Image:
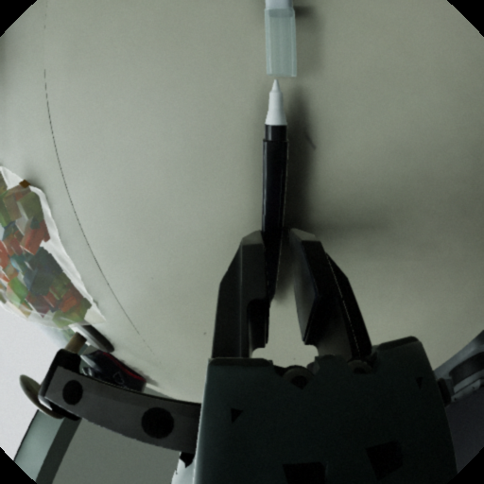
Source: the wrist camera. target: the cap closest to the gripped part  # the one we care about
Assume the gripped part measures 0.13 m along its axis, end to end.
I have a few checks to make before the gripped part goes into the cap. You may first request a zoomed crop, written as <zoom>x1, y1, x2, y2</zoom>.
<zoom>210, 50, 320, 160</zoom>
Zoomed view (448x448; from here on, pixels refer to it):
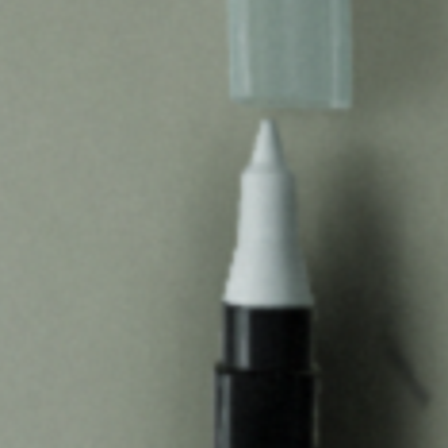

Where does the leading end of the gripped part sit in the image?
x=268, y=118

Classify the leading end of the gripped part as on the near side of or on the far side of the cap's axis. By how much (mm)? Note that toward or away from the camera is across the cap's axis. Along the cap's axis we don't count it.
Hard to tell from this view: probably between 10.0 mm to the near side and 4.0 mm to the far side. I'd look again from closer, or from another side.

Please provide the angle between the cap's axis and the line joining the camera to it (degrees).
84

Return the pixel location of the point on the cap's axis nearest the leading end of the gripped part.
x=292, y=120

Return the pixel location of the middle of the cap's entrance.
x=292, y=102

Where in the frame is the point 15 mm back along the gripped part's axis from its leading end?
x=268, y=277

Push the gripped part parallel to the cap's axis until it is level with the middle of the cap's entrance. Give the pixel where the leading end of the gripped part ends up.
x=268, y=100

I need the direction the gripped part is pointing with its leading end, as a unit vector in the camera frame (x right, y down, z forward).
[-0.03, -0.79, -0.61]
